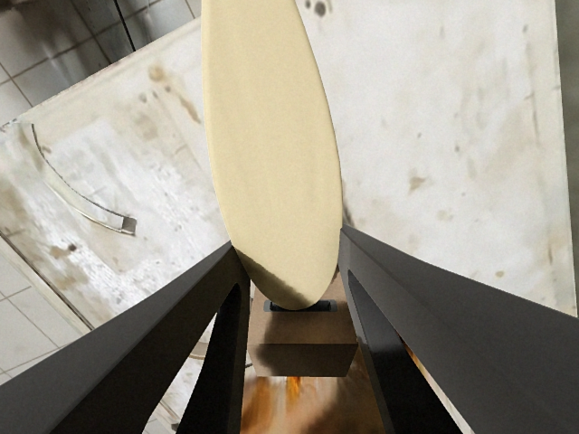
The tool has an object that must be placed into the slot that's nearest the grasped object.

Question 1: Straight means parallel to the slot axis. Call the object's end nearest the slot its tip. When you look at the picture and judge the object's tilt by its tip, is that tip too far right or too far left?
The tip is too far right.

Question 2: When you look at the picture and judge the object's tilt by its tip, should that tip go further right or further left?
The tip should go further left.

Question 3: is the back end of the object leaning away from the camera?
no

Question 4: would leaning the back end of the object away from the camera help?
yes

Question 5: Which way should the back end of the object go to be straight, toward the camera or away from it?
Away from the camera, by 7°.

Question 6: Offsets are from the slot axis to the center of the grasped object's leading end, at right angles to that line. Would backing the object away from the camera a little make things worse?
No

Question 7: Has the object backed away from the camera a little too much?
No

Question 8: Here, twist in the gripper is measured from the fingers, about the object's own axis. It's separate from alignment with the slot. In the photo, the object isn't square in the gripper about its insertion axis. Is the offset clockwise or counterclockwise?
Counterclockwise

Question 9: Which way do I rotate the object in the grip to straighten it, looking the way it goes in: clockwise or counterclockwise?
clockwise

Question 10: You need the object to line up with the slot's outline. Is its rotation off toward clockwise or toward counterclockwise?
It's off toward counterclockwise.
